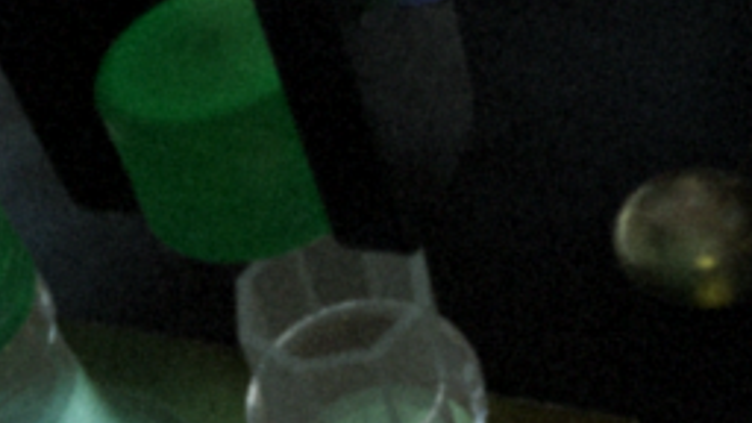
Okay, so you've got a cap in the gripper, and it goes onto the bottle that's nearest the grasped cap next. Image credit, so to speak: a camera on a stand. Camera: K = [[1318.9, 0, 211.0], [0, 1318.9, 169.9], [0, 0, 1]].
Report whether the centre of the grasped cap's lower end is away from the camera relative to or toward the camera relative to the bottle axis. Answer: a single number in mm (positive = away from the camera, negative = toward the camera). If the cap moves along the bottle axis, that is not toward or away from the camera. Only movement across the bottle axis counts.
11.2

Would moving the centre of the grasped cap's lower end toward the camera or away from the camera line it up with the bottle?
Toward

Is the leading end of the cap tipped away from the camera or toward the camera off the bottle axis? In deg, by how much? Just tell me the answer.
Toward, 3°

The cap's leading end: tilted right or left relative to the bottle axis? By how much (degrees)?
Right, 2°

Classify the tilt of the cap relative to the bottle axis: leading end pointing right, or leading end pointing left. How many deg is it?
Right, 2°

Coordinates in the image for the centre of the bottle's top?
(329, 289)

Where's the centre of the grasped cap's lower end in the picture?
(268, 182)

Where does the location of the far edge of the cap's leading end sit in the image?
(246, 113)

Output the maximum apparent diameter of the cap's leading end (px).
247 px

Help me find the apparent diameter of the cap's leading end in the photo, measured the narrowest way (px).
155 px

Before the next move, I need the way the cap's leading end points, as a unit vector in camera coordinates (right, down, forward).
[0.31, 0.73, 0.61]

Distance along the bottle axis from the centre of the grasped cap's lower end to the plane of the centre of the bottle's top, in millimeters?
5.8 mm

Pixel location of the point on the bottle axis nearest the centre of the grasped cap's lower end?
(316, 250)

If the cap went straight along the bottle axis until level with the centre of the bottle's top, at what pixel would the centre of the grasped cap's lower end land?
(281, 221)

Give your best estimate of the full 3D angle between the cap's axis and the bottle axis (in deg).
4°
